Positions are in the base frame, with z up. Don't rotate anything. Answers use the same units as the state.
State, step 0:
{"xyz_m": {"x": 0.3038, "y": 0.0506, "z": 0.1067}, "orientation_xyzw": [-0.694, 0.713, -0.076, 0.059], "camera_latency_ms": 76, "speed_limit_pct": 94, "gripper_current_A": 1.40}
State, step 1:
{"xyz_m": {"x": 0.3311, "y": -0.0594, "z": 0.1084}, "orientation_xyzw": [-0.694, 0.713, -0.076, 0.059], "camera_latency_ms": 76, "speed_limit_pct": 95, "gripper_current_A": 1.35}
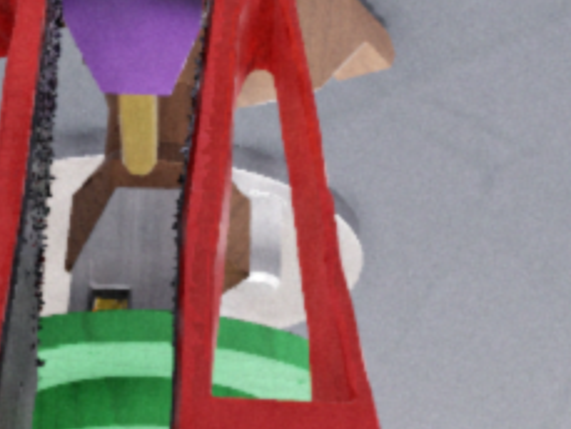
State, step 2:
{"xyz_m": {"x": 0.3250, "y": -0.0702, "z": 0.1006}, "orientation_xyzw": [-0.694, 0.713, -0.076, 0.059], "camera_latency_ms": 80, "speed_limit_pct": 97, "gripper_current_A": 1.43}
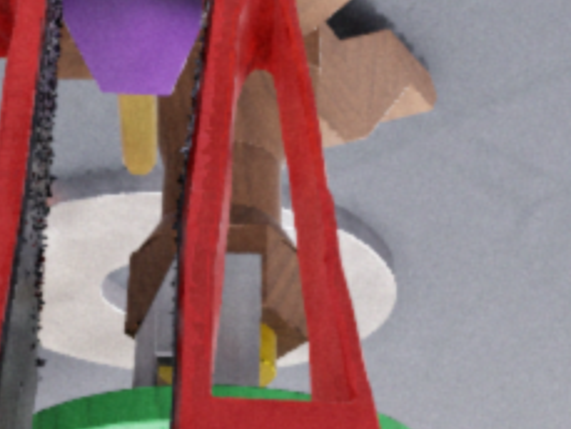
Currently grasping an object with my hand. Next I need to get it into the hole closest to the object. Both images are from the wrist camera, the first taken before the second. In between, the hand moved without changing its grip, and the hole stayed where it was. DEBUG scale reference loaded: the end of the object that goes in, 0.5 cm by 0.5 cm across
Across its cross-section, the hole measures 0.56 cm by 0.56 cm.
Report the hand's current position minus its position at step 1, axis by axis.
{"x": -0.0061, "y": -0.0108, "z": -0.0078}
